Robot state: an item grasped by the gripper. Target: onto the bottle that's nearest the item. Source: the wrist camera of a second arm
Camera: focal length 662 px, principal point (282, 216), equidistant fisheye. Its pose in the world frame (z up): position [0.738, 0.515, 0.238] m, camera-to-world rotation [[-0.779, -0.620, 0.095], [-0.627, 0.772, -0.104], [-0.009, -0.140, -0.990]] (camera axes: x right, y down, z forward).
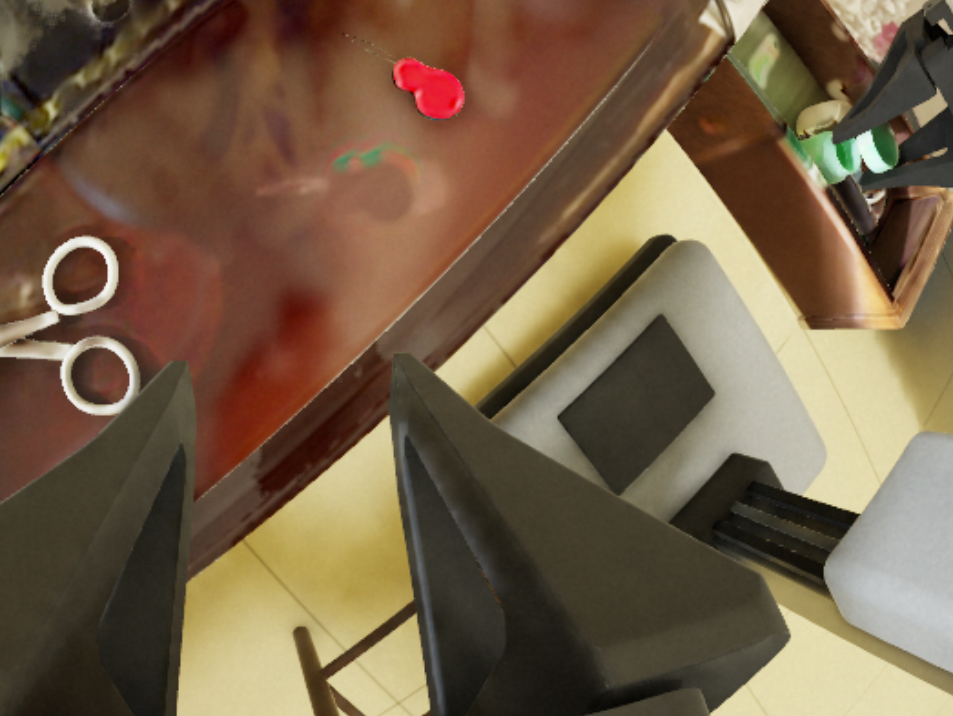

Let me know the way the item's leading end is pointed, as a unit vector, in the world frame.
[0.02, 0.16, -0.99]
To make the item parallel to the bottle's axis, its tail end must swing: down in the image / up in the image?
Down
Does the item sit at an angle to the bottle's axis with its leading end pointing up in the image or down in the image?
Down
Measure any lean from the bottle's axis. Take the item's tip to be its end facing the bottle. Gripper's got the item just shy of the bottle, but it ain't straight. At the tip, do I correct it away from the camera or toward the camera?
Away
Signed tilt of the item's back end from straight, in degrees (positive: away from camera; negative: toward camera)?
+8°
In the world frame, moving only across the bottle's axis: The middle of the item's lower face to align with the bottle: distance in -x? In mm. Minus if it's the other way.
-1.7
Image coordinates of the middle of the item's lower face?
(870, 147)
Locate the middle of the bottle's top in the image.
(848, 151)
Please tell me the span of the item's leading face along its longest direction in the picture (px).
55
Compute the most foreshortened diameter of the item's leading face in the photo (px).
24
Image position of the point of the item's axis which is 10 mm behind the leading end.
(884, 140)
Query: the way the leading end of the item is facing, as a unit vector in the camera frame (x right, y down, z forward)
[-0.11, 0.25, 0.96]
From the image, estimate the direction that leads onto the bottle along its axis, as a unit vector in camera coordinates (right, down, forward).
[0.01, 0.14, 0.99]
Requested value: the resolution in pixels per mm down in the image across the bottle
1.8
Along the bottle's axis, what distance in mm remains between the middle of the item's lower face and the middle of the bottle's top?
17.6 mm
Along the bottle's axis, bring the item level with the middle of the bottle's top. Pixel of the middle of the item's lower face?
(849, 154)
